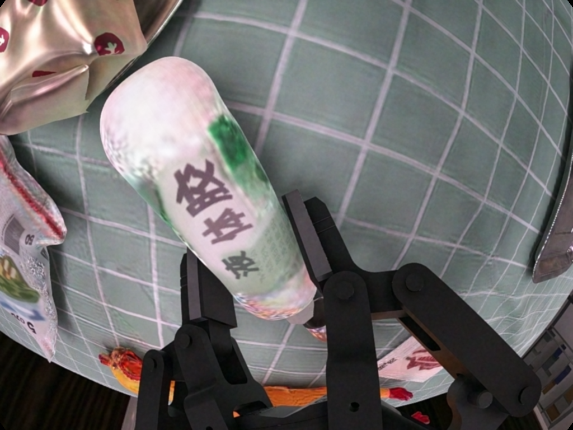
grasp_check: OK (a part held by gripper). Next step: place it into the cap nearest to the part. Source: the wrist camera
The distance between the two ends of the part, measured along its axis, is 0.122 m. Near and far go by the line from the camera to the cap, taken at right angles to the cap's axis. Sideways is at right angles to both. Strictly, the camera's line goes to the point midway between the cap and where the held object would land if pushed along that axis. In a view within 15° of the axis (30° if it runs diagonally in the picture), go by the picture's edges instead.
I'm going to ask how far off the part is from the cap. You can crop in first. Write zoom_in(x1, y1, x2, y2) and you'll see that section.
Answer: zoom_in(200, 150, 410, 360)
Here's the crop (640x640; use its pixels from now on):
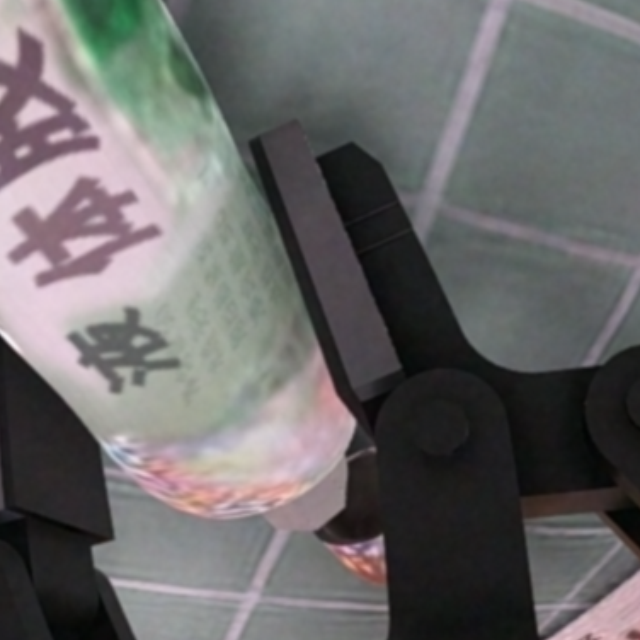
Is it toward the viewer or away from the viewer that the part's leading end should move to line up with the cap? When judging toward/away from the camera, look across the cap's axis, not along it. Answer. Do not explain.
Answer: away
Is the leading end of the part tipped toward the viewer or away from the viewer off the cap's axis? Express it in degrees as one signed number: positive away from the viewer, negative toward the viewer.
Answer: 9
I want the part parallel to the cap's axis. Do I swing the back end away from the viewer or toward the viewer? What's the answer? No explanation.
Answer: away
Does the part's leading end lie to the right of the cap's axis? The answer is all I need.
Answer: no
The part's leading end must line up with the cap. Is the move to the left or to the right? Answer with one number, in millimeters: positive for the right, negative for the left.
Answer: 7.1
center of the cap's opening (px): (363, 495)
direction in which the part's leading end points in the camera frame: [0.41, 0.72, 0.56]
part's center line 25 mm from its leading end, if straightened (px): (236, 389)
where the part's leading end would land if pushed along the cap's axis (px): (336, 524)
